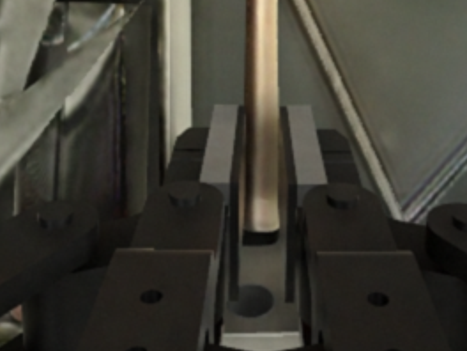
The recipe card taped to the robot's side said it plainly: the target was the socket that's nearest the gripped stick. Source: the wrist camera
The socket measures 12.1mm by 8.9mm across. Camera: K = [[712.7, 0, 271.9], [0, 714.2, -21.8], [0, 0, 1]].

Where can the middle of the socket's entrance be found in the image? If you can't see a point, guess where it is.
(252, 233)

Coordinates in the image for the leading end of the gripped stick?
(260, 226)

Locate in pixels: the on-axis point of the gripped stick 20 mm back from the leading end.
(262, 143)

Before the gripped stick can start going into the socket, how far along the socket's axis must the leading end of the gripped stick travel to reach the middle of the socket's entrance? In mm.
3 mm

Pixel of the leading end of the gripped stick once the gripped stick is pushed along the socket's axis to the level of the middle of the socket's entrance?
(261, 238)

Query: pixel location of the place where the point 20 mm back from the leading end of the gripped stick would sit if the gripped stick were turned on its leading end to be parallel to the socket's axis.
(259, 145)

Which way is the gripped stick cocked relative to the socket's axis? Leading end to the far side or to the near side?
Near side

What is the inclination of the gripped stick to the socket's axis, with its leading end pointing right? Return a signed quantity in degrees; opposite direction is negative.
-1

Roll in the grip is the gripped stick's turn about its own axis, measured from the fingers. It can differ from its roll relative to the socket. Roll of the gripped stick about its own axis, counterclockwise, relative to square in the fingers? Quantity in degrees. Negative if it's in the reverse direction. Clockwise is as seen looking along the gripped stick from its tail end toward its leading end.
1

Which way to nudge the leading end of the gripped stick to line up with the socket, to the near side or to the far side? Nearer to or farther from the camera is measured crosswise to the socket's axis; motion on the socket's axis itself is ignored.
Far side
